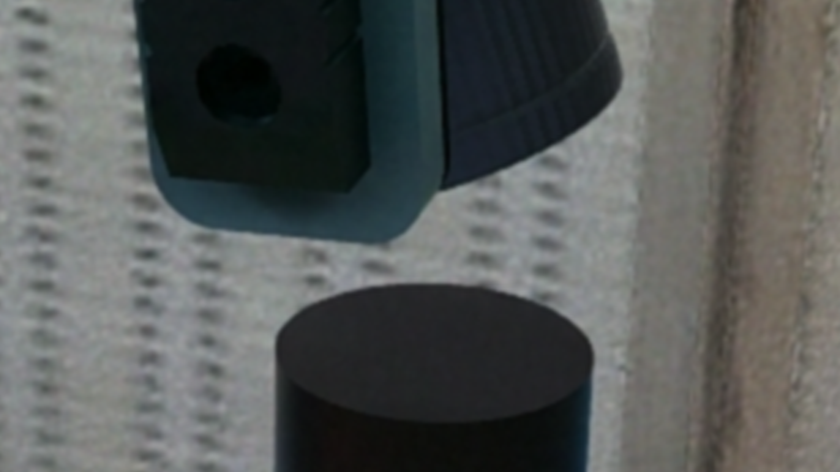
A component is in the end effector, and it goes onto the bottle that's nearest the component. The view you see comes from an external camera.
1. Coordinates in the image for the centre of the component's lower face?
(437, 135)
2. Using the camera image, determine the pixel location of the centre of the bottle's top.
(434, 347)
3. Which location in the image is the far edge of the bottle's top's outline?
(438, 280)
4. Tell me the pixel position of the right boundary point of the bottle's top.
(595, 355)
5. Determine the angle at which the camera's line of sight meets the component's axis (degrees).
72.9 deg
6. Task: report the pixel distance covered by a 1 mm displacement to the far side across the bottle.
5.1
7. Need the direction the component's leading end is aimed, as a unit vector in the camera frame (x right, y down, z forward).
[0.28, 0.90, 0.33]
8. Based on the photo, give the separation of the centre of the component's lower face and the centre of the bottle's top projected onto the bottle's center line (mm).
19.8 mm
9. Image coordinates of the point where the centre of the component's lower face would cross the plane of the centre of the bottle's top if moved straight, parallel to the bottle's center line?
(427, 346)
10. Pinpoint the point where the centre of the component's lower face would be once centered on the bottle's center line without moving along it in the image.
(445, 135)
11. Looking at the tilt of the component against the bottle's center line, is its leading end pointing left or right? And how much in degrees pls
right, 19.3 deg
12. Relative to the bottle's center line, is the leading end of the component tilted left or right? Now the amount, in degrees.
right, 19.3 deg
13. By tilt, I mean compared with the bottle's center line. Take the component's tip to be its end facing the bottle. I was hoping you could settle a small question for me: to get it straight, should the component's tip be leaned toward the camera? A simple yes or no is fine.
No
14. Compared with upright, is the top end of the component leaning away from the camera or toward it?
away
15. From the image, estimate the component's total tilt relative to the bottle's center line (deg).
19.5 deg
